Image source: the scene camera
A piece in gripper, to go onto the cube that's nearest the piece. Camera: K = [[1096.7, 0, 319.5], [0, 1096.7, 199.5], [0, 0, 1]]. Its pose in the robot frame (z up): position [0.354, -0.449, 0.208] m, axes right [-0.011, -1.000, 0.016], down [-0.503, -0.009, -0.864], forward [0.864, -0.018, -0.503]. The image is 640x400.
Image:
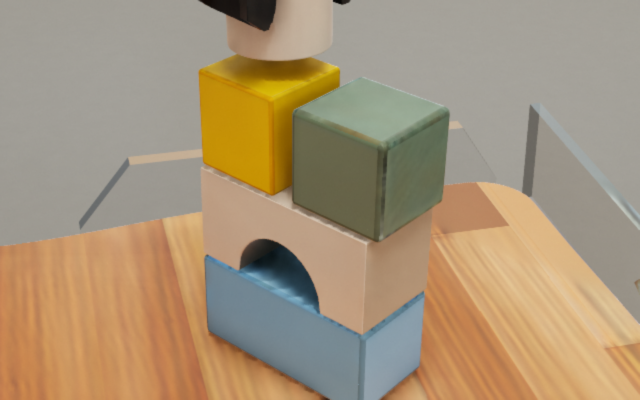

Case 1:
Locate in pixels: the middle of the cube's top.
[269, 67]
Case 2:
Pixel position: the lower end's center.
[279, 43]
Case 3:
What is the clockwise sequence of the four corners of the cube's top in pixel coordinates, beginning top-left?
[196, 67], [268, 39], [342, 66], [271, 97]
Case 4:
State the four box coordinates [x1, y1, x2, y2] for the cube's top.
[196, 39, 342, 97]
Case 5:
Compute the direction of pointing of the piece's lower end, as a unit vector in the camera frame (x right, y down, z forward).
[0.00, 0.89, 0.46]
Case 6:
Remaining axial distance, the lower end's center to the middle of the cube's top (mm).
5.7 mm
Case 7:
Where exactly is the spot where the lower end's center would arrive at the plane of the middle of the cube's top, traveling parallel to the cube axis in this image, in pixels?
[279, 62]
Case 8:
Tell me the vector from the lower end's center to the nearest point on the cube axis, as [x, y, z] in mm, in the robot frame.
[-3.2, 2.7, 0.0]
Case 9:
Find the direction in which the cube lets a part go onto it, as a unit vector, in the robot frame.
[0.00, 0.00, -1.00]
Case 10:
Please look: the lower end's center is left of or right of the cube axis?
right
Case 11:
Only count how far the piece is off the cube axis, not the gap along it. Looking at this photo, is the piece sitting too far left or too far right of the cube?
It's sitting too far right.
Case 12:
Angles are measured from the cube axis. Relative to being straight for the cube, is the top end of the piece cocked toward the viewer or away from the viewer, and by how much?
Away from the viewer, 3°
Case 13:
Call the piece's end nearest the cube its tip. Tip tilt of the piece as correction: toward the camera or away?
As correction, the tip should be tilted 3° away from the camera.
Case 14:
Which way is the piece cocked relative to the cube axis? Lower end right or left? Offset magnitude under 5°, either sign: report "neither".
neither
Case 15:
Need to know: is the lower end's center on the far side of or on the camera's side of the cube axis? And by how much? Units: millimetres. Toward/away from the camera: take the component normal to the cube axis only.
far side, 3.1 mm
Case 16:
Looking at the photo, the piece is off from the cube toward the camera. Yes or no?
No
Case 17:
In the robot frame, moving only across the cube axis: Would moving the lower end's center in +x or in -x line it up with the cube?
-x
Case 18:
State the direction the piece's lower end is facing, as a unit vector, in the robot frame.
[-0.04, -0.02, -1.00]
